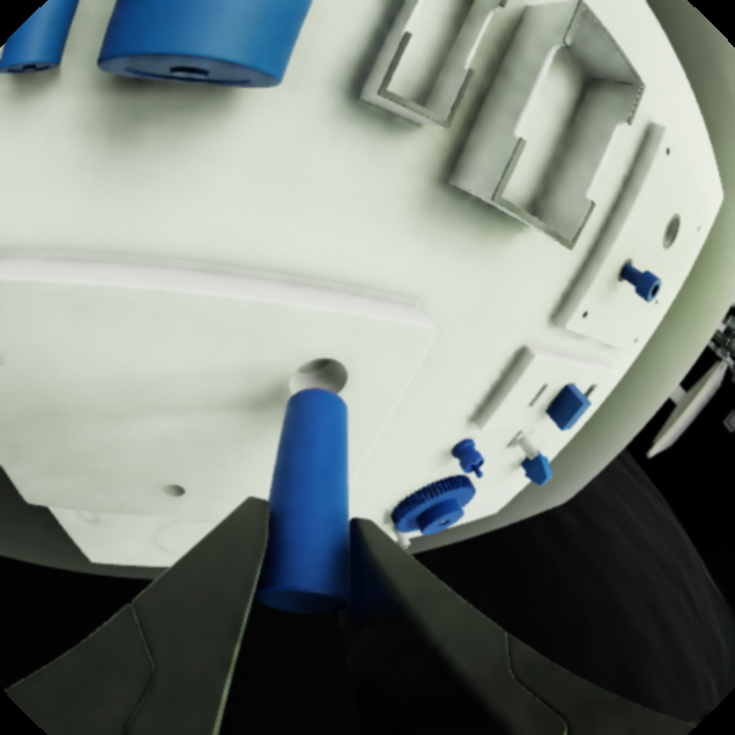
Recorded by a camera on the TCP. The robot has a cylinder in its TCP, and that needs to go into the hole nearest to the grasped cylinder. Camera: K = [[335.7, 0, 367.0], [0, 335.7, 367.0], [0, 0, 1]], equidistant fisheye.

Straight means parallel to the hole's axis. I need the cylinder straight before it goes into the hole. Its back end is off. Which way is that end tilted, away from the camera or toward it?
Toward the camera.
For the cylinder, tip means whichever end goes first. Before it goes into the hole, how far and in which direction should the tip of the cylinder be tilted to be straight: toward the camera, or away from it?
10° toward the camera
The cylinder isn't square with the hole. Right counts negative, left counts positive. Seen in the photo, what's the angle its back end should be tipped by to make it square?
-16°
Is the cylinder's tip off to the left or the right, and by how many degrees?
The right, 16°
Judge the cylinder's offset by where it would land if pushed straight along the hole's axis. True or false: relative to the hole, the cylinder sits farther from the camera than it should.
False
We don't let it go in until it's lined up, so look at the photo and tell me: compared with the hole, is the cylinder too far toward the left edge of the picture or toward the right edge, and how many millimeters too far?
Toward the left edge, 3.0 mm
